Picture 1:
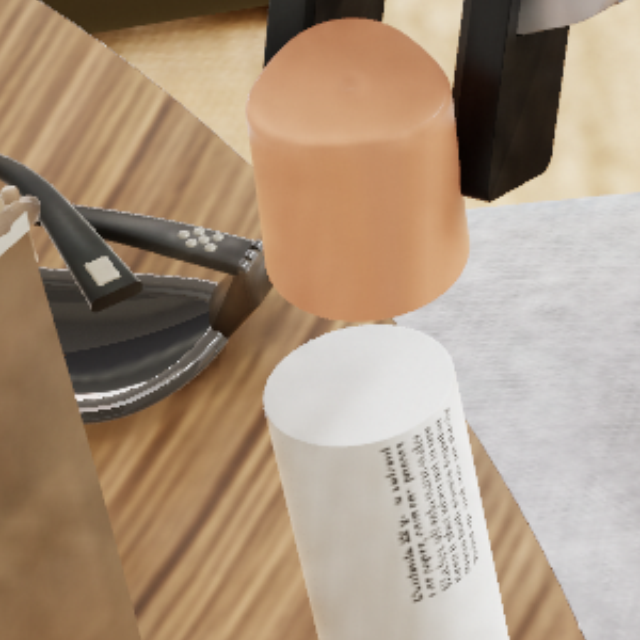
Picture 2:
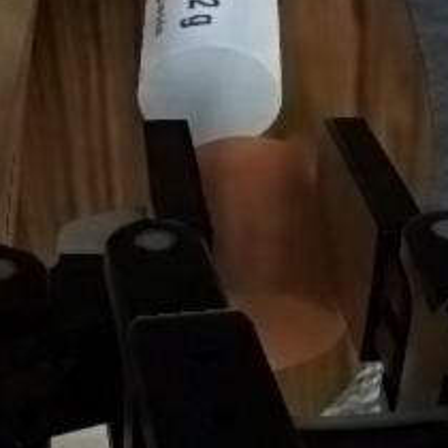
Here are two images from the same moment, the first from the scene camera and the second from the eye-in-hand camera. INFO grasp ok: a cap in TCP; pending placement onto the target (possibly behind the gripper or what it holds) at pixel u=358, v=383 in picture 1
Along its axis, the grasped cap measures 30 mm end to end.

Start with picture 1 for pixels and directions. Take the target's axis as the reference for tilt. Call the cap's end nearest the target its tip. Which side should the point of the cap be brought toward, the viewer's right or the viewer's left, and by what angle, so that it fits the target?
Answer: The viewer's right, 4°

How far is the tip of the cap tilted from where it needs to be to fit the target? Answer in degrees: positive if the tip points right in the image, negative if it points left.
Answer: -4°

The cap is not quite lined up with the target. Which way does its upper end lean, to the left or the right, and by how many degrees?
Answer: To the right, 4°

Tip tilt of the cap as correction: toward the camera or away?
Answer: As correction, the tip should be tilted 6° toward the camera.

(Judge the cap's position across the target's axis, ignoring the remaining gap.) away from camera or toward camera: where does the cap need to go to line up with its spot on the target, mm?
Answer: away from camera, 1.8 mm

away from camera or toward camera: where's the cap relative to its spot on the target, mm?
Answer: toward camera, 1.8 mm

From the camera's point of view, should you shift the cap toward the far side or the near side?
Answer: The far side

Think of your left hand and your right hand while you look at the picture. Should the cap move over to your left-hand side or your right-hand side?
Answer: It should move over to the left-hand side.
